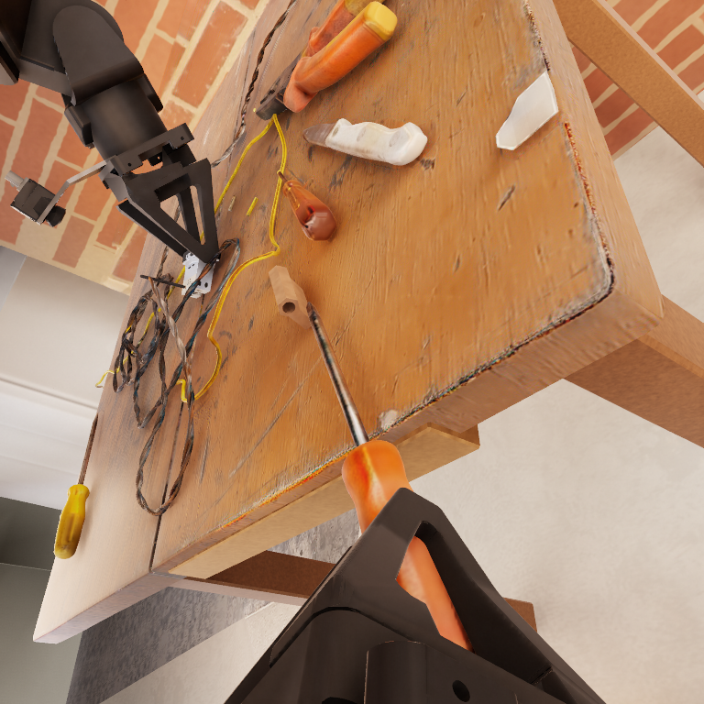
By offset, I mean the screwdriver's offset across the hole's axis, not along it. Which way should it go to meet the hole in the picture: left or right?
Left
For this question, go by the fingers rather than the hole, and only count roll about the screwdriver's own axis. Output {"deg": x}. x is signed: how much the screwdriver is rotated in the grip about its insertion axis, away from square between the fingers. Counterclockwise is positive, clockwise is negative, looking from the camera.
{"deg": -16}
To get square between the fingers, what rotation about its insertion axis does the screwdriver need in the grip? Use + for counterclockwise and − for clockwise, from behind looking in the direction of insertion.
16°
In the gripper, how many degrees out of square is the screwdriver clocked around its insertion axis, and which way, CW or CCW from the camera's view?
16° CW
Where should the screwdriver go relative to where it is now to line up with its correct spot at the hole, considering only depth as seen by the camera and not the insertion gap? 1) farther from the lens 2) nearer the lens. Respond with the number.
1
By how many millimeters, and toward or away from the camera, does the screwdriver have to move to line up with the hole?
5.9 mm away from the camera.
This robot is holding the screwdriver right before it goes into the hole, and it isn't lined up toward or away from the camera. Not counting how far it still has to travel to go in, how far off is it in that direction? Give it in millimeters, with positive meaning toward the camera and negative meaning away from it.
+5.9 mm
